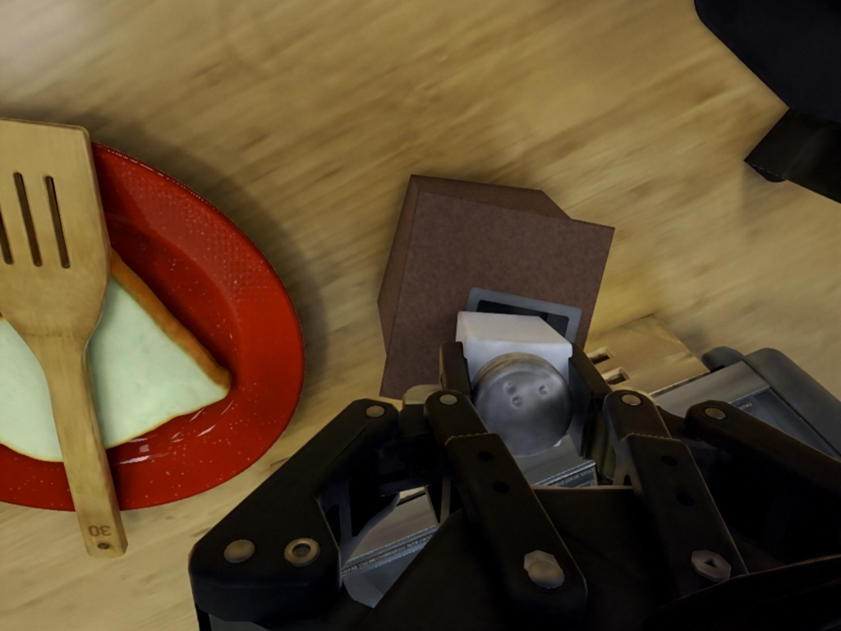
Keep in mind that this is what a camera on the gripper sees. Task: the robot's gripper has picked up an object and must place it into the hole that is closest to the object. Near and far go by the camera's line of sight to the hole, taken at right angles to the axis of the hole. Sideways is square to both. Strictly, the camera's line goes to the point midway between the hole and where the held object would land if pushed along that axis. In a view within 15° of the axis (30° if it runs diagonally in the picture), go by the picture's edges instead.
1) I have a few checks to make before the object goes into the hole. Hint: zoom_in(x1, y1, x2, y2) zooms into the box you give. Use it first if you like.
zoom_in(360, 180, 630, 450)
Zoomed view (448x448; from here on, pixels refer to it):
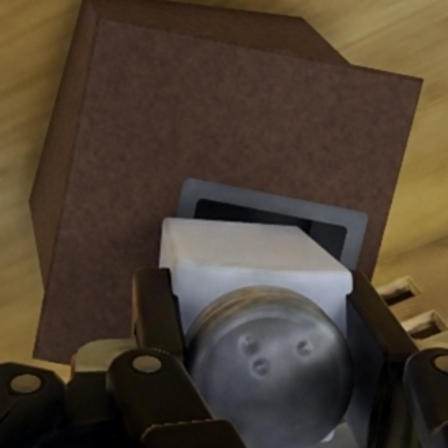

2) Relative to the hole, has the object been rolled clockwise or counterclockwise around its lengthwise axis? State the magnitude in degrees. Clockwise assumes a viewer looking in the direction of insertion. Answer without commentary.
7° counterclockwise

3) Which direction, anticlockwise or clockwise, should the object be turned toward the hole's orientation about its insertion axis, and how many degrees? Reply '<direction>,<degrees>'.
clockwise,7

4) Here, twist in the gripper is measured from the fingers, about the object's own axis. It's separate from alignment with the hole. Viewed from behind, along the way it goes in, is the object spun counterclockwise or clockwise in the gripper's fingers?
clockwise

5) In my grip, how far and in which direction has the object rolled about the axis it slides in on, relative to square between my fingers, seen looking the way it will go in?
2° clockwise

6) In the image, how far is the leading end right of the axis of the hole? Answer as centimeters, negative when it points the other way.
-0.7

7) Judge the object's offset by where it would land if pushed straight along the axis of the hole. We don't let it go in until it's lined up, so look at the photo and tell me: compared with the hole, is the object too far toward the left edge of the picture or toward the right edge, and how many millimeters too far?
Toward the left edge, 7 mm

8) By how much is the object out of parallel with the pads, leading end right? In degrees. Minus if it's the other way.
+2

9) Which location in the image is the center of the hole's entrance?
[255, 286]

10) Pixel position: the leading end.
[224, 288]

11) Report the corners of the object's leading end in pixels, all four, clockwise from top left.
[163, 216], [299, 226], [285, 359], [152, 349]

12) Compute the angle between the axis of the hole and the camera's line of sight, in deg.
17

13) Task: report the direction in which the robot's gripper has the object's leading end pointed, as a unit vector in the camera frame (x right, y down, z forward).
[0.03, -0.17, 0.98]

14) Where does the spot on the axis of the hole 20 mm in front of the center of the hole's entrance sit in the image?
[269, 308]

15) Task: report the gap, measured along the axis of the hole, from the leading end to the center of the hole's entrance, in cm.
0.2

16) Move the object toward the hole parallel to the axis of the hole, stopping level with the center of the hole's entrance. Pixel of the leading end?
[223, 286]
